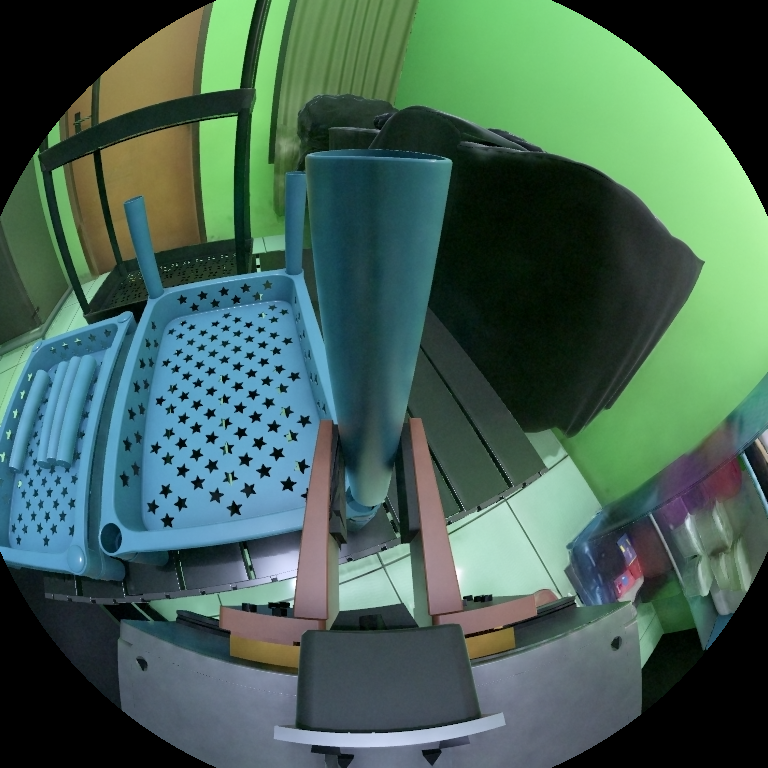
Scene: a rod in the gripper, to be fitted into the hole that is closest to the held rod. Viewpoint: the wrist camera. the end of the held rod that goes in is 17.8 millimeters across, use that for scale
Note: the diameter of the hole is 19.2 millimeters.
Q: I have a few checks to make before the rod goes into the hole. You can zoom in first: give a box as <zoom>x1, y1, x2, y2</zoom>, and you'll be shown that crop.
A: <zoom>300, 410, 440, 550</zoom>
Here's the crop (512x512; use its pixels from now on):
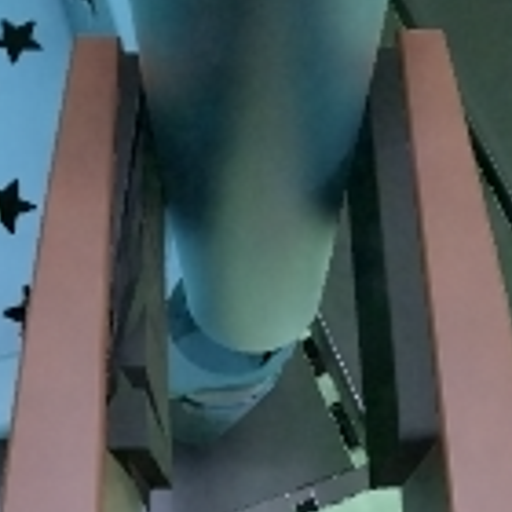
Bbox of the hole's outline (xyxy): [166, 260, 288, 374]
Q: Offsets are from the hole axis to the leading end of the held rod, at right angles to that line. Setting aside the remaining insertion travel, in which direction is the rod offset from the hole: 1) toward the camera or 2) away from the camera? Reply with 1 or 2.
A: 1
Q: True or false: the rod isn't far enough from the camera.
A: True
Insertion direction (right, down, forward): [-0.17, 0.64, 0.75]
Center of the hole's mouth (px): [228, 316]
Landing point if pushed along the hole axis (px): [229, 350]
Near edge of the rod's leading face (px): [231, 352]
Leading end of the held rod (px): [253, 293]
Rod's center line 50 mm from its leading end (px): [255, 108]
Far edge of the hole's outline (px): [248, 263]
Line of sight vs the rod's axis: 19.6°
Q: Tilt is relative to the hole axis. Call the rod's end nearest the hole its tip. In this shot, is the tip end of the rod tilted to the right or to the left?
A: It's tilted to the right.
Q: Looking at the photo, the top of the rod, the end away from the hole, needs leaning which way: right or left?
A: right
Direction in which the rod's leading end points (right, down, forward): [-0.05, 0.65, 0.76]
